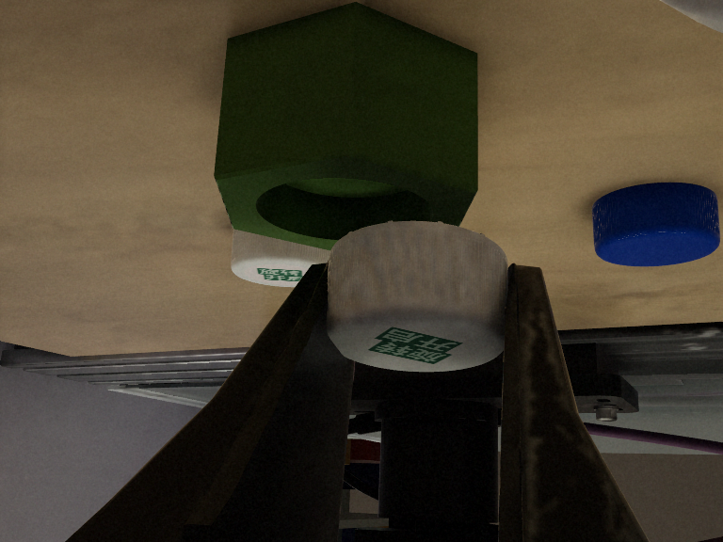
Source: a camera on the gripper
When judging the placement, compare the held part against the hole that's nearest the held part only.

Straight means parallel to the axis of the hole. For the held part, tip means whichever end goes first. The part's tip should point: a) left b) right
a
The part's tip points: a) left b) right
b
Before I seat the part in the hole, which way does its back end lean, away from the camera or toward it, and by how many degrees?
Toward the camera, by 9 degrees.
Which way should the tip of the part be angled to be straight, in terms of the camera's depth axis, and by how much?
Toward the camera, 9°
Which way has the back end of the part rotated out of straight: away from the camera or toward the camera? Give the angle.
Toward the camera, 9°
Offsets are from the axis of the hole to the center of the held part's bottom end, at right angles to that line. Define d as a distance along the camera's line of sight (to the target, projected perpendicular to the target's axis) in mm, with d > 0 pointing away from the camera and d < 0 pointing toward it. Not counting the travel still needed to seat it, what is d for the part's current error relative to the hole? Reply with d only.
-3.3
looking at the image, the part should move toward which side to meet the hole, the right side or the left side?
the left side
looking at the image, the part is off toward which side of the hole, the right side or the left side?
the right side
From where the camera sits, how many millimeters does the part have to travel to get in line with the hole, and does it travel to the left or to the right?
13.0 mm, to the left
